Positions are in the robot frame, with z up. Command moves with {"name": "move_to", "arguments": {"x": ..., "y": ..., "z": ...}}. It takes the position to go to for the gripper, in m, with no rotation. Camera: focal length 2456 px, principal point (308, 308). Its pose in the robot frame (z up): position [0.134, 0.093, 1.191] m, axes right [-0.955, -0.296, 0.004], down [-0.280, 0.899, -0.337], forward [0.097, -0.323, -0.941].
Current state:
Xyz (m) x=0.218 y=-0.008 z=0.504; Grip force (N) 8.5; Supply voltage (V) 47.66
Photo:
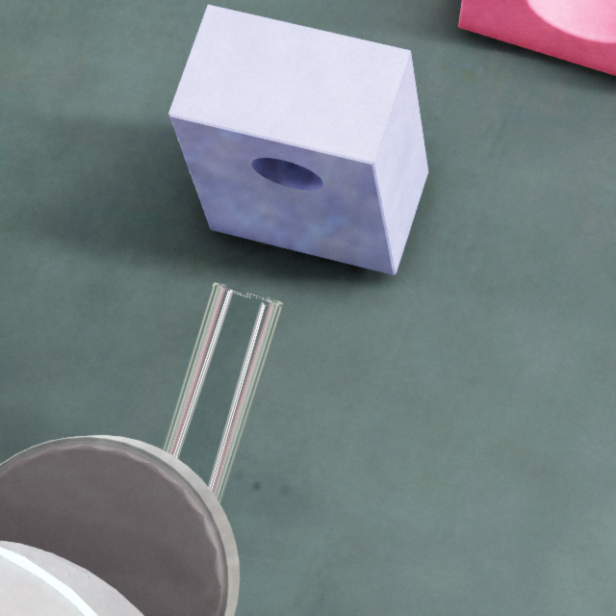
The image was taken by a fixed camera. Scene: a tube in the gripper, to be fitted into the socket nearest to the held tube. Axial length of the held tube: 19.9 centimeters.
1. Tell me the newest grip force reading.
8.5 N
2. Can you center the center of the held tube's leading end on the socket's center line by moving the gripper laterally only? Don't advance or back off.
{"name": "move_to", "arguments": {"x": 0.218, "y": -0.008, "z": 0.507}}
